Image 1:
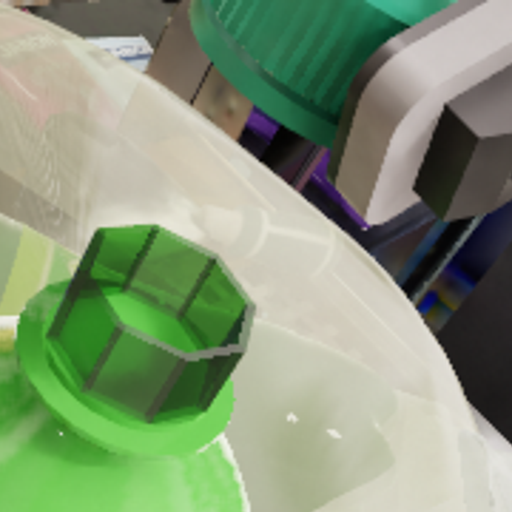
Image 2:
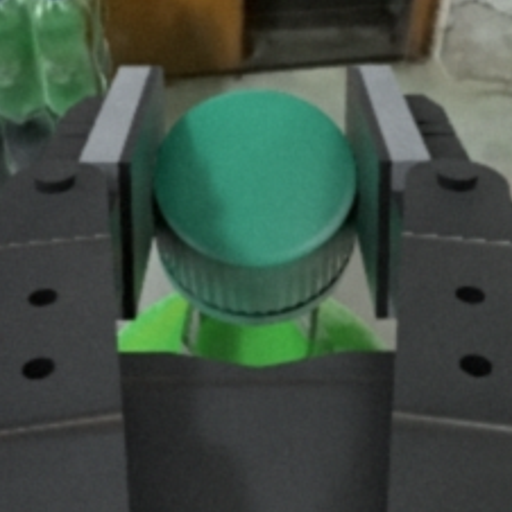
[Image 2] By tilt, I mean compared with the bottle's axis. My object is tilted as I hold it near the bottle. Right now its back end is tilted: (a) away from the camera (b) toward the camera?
b

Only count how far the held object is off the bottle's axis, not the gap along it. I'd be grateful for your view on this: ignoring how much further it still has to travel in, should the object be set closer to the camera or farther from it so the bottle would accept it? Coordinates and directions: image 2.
farther

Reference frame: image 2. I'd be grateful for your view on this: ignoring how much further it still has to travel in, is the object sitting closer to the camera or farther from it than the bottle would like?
closer
